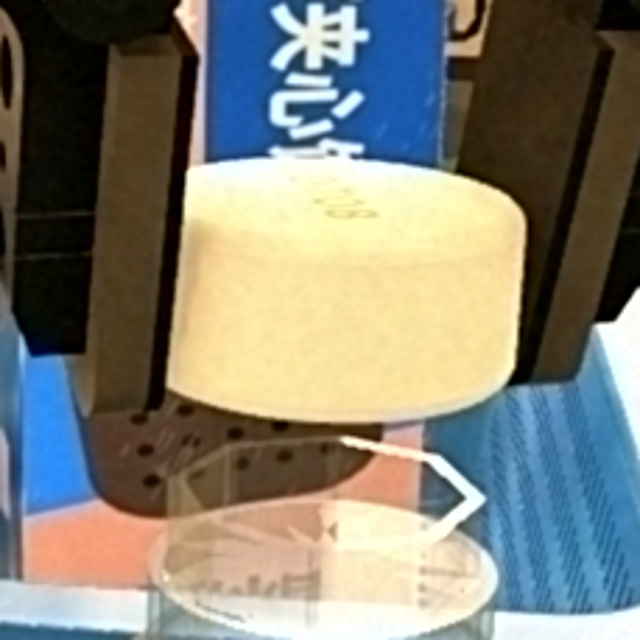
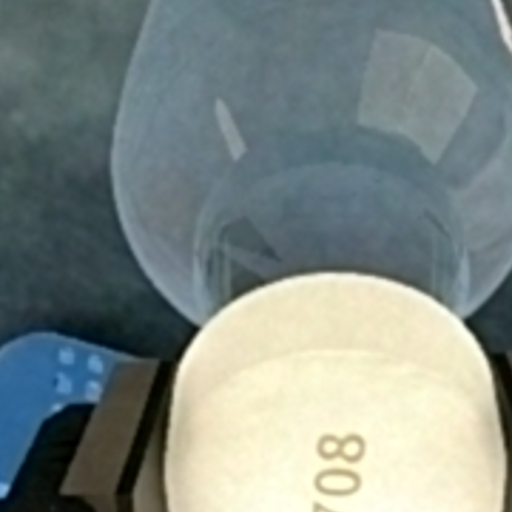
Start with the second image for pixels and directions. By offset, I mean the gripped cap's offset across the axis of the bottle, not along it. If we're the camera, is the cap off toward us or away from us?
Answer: away from us
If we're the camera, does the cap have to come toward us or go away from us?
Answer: toward us
